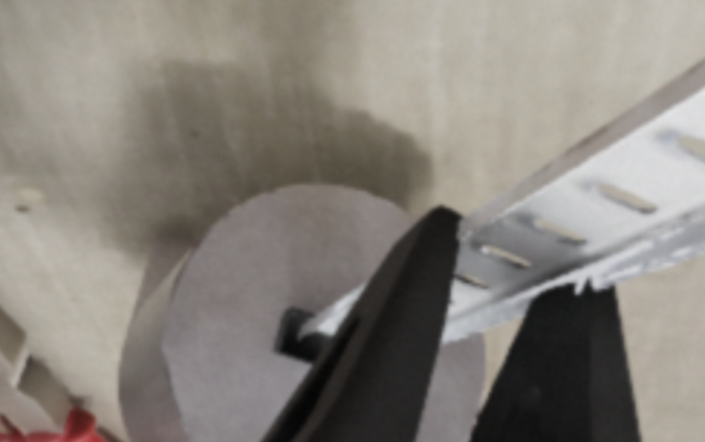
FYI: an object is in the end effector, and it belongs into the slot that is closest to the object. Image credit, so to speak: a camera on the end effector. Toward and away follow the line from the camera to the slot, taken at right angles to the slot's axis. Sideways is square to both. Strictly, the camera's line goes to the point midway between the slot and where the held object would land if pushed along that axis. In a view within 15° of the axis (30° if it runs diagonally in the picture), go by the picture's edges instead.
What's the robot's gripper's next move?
Swing the object's back end 6° away from the viewer, pivoting on its leading end. Twist it 4° anticlockwise, as seen from its back end. Then slide it straight in.

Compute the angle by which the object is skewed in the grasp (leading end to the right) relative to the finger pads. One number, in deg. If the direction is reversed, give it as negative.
0
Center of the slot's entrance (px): (335,347)
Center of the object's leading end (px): (337,346)
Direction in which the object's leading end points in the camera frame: [-0.26, 0.16, 0.95]
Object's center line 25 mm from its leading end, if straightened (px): (388,323)
